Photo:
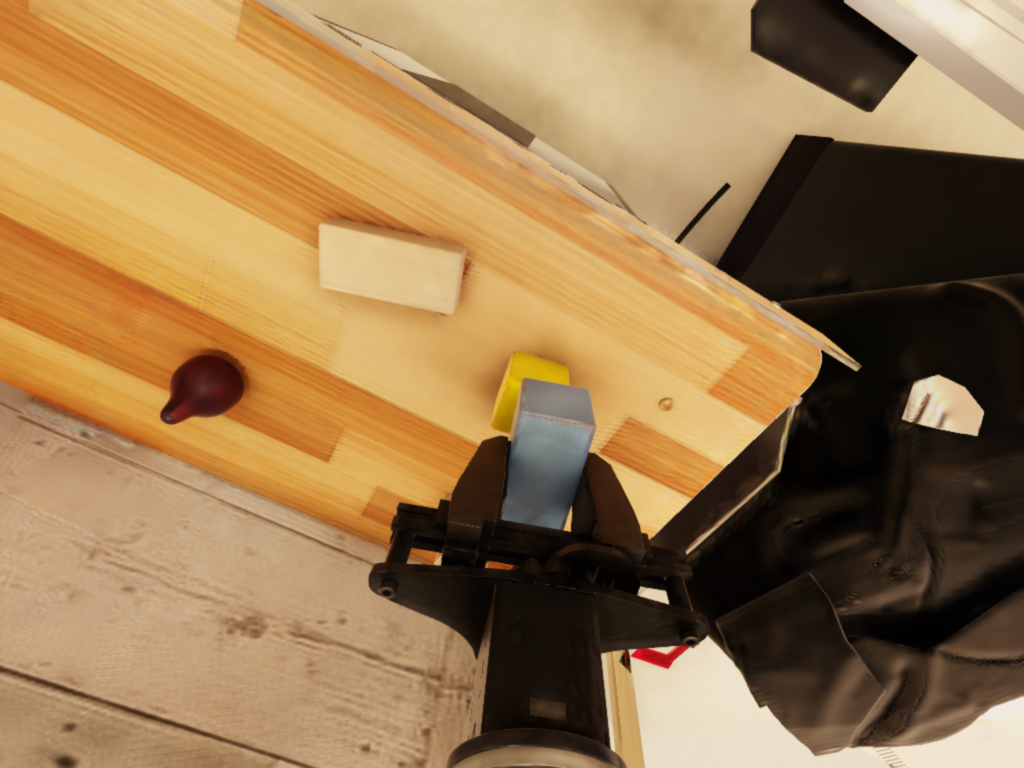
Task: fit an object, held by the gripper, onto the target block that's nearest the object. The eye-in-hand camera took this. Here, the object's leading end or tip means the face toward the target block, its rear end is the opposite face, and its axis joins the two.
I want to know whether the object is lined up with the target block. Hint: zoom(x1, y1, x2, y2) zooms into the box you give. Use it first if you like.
zoom(460, 350, 630, 520)
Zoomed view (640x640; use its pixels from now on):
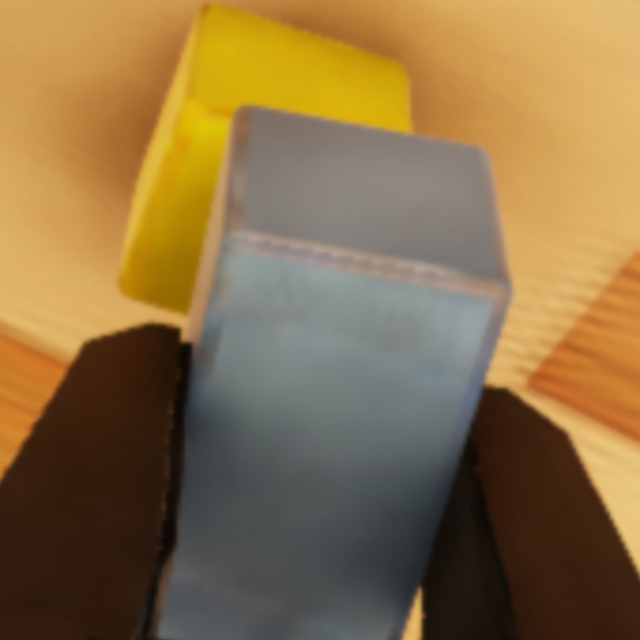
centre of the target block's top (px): (260, 238)
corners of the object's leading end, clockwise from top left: (235, 95), (494, 143), (372, 551), (146, 511)
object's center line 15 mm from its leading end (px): (308, 417)
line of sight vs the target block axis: 33°
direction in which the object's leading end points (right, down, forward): [0.06, -0.48, 0.88]
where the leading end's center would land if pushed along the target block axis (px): (310, 279)
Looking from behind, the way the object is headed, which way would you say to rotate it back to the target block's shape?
Clockwise.
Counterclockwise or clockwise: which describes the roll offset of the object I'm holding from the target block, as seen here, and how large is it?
Counterclockwise, 8°.
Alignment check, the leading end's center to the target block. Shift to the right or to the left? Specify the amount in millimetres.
6.5 mm left
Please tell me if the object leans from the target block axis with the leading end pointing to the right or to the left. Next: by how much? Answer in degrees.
1° left
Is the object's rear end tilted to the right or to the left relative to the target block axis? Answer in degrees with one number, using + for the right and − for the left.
1
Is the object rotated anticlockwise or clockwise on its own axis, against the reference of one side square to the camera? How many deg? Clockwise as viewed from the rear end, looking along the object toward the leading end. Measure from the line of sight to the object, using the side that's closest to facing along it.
12° clockwise
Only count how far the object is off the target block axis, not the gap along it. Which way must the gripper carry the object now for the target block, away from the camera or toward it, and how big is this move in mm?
Toward the camera, 5.6 mm.
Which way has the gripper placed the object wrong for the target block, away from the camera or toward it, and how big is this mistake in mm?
Away from the camera, 5.6 mm.
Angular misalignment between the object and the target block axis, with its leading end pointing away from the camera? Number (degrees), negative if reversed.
1
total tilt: 1°
